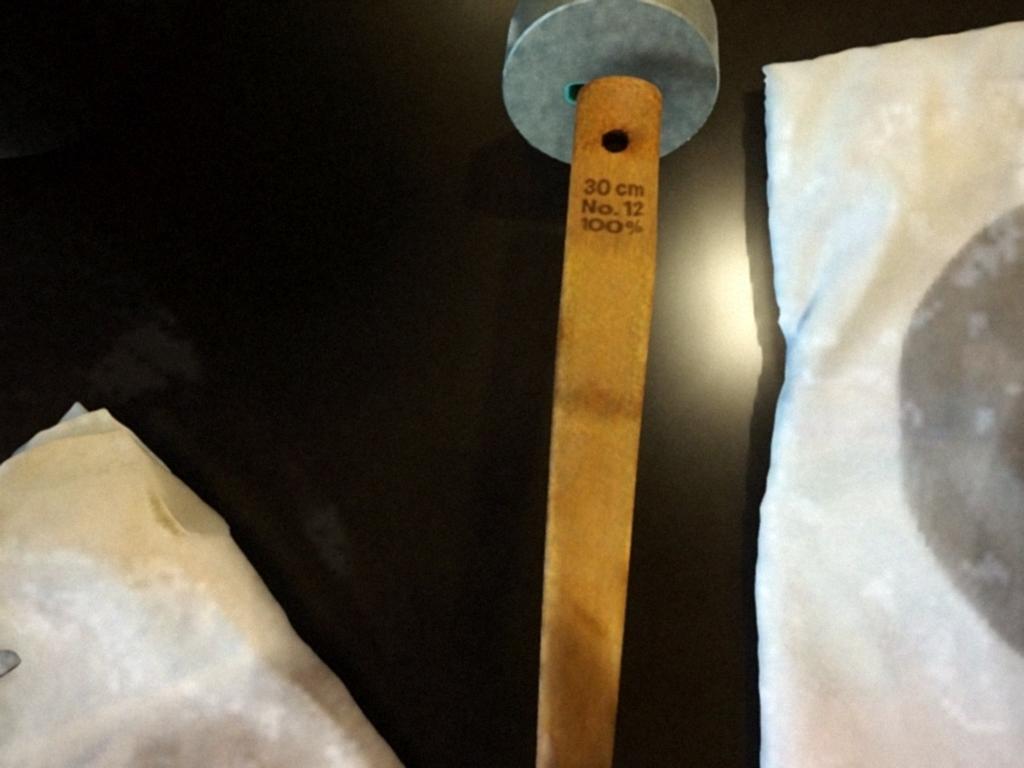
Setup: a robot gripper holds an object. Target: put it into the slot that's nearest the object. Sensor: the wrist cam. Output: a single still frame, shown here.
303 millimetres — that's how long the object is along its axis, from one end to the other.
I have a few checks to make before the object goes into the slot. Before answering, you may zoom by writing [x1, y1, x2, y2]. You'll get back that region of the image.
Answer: [390, 0, 820, 430]
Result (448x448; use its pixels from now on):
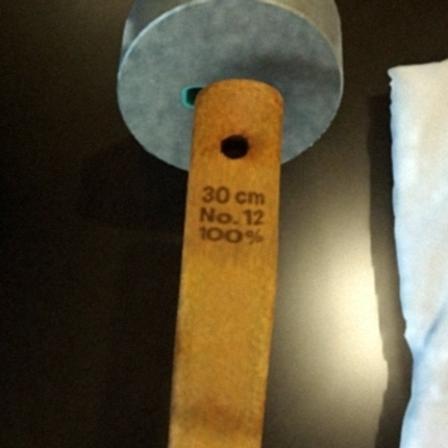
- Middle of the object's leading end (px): (239, 88)
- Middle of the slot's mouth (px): (227, 99)
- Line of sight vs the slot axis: 42°
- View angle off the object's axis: 49°
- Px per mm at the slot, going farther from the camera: 2.9
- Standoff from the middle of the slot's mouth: 8.8 mm
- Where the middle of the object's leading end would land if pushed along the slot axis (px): (240, 64)
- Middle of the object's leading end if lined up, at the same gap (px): (226, 122)
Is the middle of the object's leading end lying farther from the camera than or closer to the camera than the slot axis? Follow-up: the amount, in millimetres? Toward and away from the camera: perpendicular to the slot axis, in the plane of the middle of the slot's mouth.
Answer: Closer, 11.5 mm
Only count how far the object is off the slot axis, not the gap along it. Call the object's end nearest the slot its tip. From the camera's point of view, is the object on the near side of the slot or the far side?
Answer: The near side.
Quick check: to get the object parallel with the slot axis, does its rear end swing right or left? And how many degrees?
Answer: Right, 1°
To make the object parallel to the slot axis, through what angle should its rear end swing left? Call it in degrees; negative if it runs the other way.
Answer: -1
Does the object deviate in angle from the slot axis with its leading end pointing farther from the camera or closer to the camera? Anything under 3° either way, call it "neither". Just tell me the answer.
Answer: Closer
